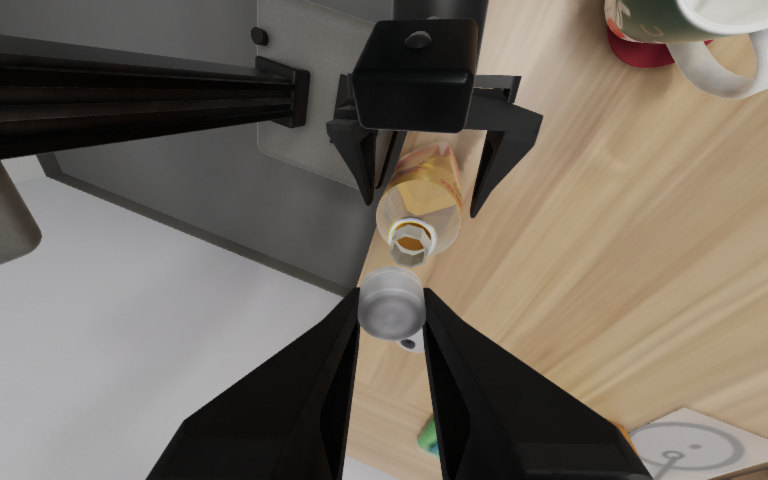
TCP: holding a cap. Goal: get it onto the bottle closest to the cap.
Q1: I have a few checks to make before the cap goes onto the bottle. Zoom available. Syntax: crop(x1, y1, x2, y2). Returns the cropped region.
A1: crop(330, 190, 480, 340)
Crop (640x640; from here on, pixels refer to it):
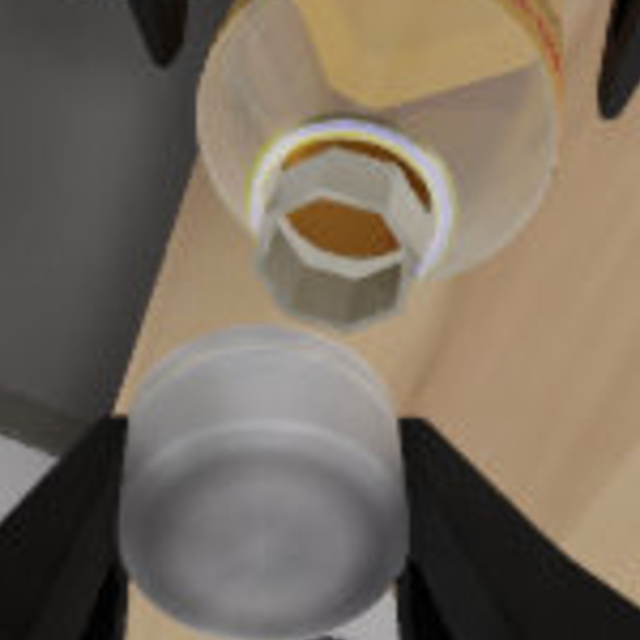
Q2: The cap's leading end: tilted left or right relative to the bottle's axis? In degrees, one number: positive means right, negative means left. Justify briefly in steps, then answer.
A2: Leading end at (261, 439)
10 mm back along its center line: (262, 503)
If it were straight, that would be at (241, 505)
The difference has a component of 20.0 px right
At about 9.93 px/mm, that's 20.0 / 9.93 = 2.0 mm
Its rear end leans asin(2.0 / 10) = 12° that way, so its leading end points left
Answer: -12
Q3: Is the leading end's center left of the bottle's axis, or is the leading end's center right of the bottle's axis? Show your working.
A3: Leading end at (261, 439), bottle at (333, 263)
Gap along the axis ≈ 37.3 mm
Pushed straight on, it lands at (317, 259)
Its miss has a component of 16.8 px left
Scale that way ≈ 7.25 px/mm
Offset = 16.8 / 7.25 = 2.3 mm
Answer: left
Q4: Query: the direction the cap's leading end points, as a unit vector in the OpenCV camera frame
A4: [0.02, -0.46, 0.89]
